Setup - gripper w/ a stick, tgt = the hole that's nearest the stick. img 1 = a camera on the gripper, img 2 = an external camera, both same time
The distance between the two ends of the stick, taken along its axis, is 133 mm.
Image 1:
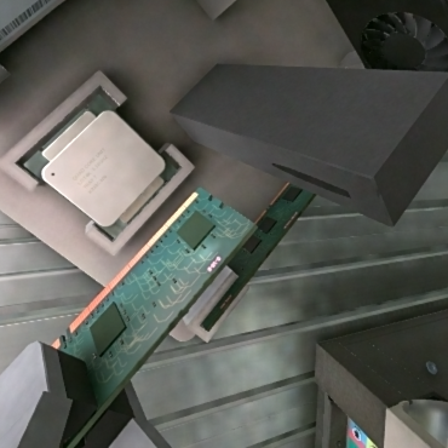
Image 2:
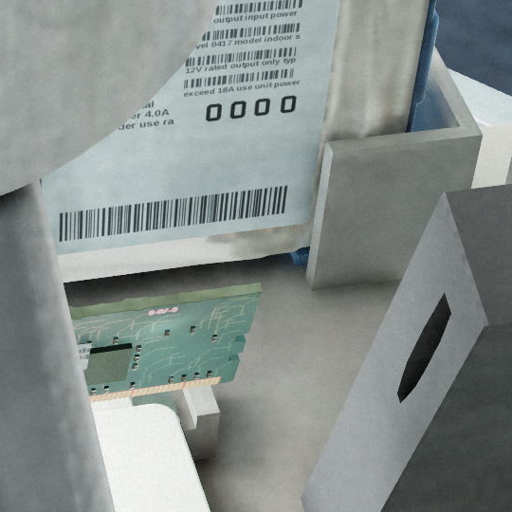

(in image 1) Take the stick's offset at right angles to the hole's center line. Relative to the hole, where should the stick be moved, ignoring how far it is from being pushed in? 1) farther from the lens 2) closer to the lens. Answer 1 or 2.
1

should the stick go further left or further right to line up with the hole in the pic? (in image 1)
further right

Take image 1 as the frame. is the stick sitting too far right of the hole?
no
